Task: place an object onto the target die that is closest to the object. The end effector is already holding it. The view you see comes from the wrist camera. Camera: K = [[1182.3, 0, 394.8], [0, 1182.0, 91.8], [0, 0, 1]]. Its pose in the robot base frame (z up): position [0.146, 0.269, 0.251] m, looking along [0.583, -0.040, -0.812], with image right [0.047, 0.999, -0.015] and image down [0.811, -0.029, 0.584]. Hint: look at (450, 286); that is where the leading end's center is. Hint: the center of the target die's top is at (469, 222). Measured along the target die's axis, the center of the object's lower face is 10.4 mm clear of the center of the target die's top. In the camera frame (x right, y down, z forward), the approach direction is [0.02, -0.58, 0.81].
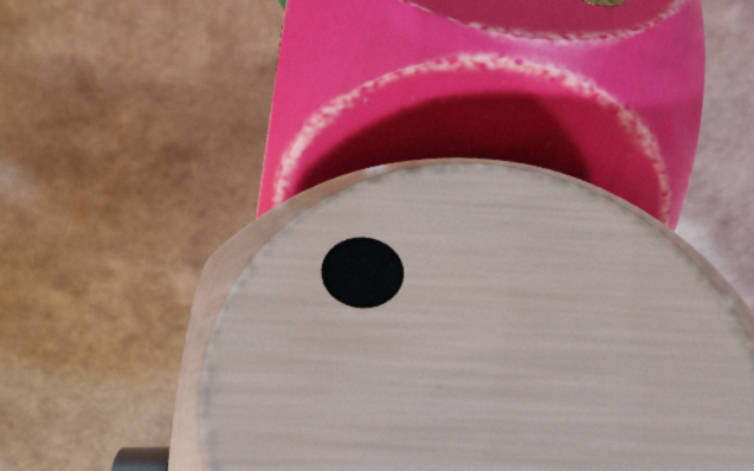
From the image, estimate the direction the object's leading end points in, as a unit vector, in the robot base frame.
[-0.22, 0.00, -0.97]
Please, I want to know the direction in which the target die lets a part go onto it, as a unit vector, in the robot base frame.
[0.00, 0.00, -1.00]
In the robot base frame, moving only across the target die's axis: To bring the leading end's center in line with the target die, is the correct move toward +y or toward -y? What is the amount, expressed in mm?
2.4 mm +y
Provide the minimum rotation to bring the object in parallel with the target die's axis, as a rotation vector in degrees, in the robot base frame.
[0, -13, 0]
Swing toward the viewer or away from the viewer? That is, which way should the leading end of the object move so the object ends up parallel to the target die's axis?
Away
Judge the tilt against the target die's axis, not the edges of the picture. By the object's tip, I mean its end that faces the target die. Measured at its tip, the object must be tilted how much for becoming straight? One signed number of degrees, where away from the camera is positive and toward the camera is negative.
+13°
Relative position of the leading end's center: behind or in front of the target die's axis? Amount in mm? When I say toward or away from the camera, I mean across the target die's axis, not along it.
0.2 mm in front
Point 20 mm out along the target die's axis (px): (475, 353)
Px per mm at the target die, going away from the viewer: 6.4
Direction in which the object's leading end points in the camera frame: [0.01, -0.75, 0.66]
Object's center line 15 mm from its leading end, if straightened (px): (453, 395)
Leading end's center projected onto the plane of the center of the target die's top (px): (448, 222)
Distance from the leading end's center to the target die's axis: 2.4 mm
